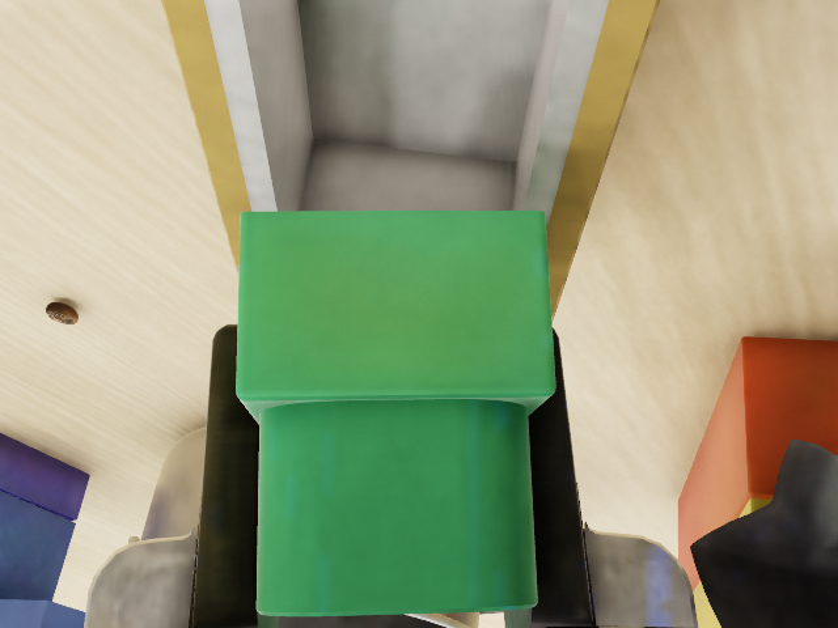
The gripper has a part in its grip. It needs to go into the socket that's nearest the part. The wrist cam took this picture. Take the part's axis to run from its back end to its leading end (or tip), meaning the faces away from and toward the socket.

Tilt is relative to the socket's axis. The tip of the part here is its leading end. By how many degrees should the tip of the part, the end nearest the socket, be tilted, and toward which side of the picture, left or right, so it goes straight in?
9° to the right
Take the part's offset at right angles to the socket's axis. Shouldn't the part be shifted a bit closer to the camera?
Yes
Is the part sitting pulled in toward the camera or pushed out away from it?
Pushed out away from the camera, 19 mm.
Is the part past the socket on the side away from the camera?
Yes
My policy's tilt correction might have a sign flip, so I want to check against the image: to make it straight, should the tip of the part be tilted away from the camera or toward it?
The tip should be tilted away from the camera.
